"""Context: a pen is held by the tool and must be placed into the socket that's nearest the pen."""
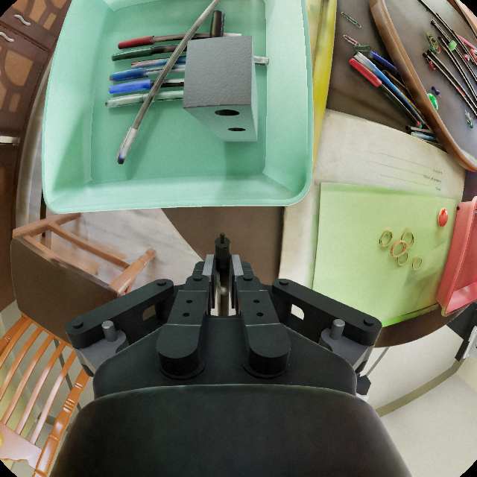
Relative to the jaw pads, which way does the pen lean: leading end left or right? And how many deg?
0°
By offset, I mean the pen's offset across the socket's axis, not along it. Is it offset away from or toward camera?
Away
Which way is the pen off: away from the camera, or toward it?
away
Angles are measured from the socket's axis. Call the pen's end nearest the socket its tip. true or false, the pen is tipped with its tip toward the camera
true
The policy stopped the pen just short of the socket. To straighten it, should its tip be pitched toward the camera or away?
Its tip should be pitched away from the camera.
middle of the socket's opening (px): [227, 112]
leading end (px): [222, 233]
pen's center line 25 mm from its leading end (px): [222, 261]
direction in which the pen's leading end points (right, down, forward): [0.05, -0.73, -0.68]
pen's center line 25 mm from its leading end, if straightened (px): [222, 272]
